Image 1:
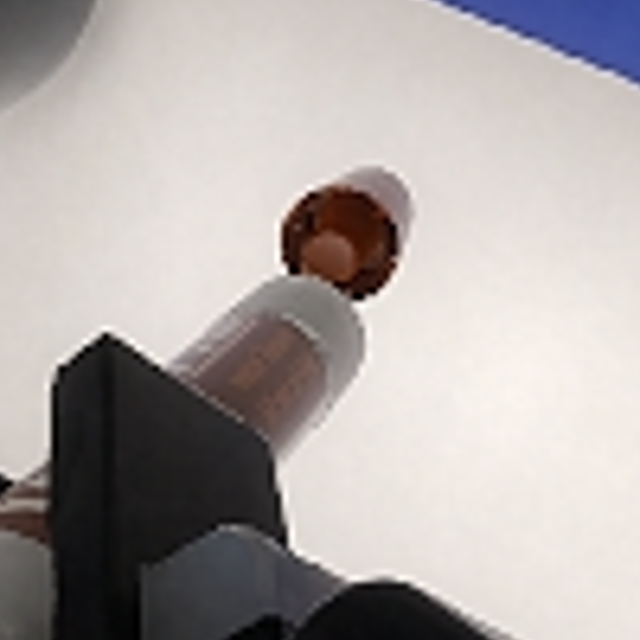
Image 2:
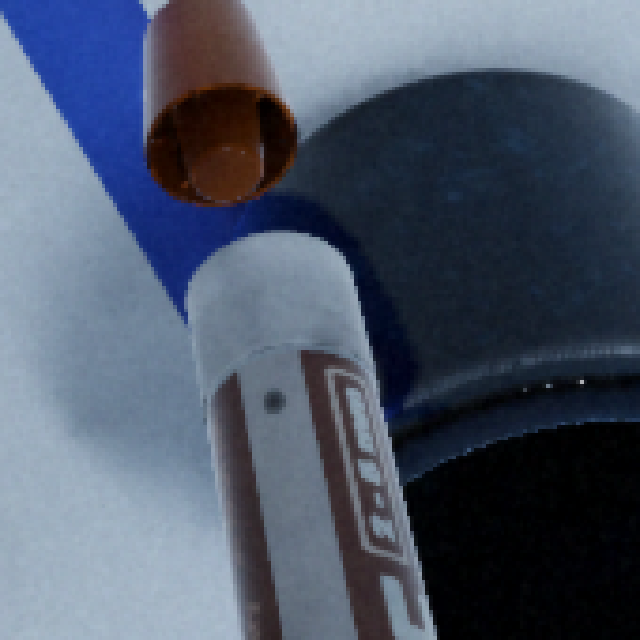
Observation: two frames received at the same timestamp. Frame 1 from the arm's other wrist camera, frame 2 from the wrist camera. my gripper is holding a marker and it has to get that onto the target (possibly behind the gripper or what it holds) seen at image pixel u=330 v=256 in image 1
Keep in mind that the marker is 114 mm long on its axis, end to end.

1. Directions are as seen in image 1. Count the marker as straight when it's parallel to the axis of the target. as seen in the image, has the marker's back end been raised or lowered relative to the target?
it's been raised.
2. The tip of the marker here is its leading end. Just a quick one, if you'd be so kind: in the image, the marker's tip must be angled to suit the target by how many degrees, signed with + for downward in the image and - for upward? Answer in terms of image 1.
-2°
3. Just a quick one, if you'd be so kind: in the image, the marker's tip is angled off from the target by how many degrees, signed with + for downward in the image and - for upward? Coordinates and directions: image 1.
+2°
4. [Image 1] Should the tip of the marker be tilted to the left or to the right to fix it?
The tip should be tilted to the left.
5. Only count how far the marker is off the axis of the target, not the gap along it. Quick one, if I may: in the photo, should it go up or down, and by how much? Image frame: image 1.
Up, 4.0 mm
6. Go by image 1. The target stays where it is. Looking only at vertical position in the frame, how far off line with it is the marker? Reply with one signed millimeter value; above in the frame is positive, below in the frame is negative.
-4.0 mm
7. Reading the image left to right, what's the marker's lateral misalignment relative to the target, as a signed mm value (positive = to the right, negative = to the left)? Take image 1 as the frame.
+2.1 mm
